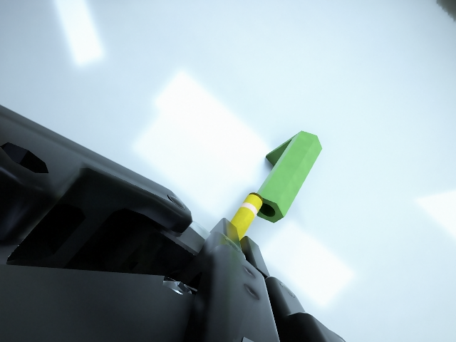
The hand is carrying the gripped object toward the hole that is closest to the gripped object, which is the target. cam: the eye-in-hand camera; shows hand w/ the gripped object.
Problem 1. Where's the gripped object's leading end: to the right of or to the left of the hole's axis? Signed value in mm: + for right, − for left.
-7.1
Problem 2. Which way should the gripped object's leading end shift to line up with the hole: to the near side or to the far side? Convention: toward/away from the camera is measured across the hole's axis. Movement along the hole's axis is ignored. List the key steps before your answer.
Leading end at [256, 198], hole at [266, 210]
Gap along the axis ≈ 2.4 mm
Pushed straight in, it lands at [258, 194]
Its miss has a component of 8.4 px to the near side
Scale that way ≈ 1.26 px/mm
Offset = 8.4 / 1.26 = 6.7 mm
Final answer: Far side
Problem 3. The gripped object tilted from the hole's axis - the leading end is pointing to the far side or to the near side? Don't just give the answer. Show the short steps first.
Leading end at [256, 198]
10 mm back along its center line: [246, 212]
If it were straight, that would be at [246, 213]
The difference has a component of 0.9 px to the near side
At about 1.26 px/mm, that's 0.9 / 1.26 = 0.7 mm
Its tail end leans asin(0.7 / 10) = 4° that way, so its leading end points to the far side
Final answer: Far side
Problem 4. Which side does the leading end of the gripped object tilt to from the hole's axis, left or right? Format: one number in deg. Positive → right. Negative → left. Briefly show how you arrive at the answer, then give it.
Leading end at [256, 198]
10 mm back along its center line: [246, 212]
If it were straight, that would be at [246, 213]
The difference has a component of 0.4 px right
At about 2.28 px/mm, that's 0.4 / 2.28 = 0.2 mm
Its tail end leans asin(0.2 / 10) = 1° that way, so its leading end points left
Final answer: -1
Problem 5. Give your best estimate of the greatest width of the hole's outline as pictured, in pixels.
19
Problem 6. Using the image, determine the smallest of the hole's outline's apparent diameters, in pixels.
11
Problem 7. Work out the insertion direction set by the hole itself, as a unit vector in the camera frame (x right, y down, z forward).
[0.49, -0.63, 0.61]
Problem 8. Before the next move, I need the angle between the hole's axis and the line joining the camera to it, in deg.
54
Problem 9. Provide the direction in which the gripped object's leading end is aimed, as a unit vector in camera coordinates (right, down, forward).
[0.46, -0.59, 0.66]
